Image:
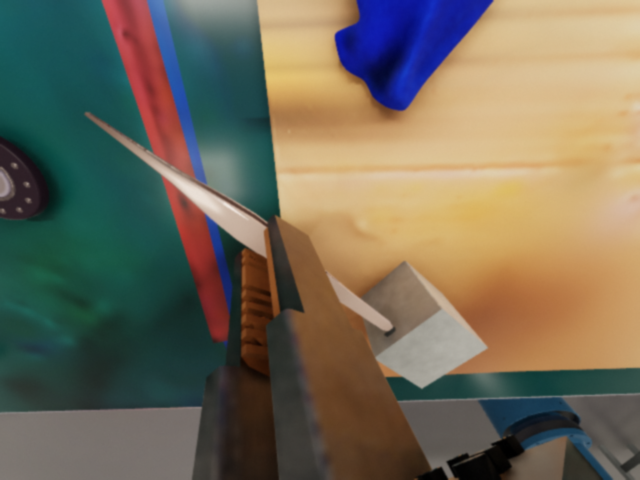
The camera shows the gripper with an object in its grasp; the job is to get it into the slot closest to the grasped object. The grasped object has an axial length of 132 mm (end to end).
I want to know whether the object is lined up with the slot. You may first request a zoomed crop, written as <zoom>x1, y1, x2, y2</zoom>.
<zoom>330, 250, 430, 350</zoom>
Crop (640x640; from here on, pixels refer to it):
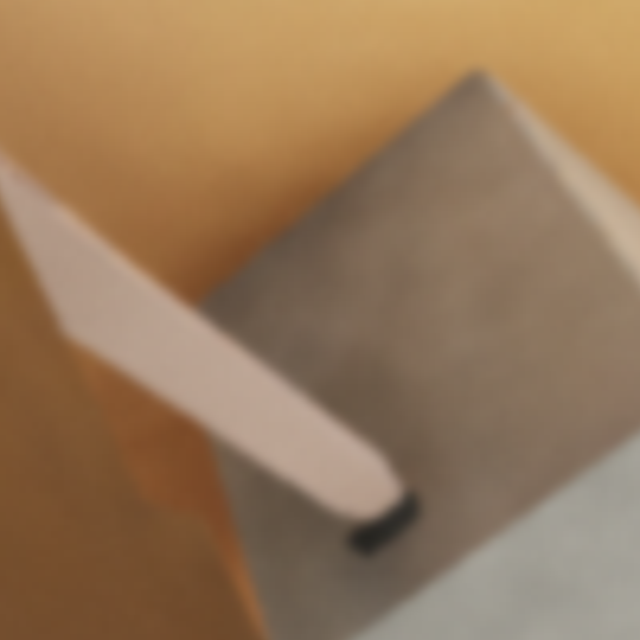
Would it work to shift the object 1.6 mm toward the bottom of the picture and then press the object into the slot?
Not yet. Tilt the object's tail end 3.5 degrees away from the viewer, pivoting on its leading end. Then make that move, and slide it straight in.
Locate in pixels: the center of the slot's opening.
(383, 527)
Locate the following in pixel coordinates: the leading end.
(381, 500)
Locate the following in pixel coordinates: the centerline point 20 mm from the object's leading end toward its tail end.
(208, 376)
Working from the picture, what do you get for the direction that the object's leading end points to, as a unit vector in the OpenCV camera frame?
[0.73, 0.58, 0.36]
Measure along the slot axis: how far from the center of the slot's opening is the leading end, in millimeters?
1.4 mm
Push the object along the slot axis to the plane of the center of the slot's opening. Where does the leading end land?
(393, 508)
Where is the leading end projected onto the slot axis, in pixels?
(371, 518)
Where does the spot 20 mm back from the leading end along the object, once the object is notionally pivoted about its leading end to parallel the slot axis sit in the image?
(200, 370)
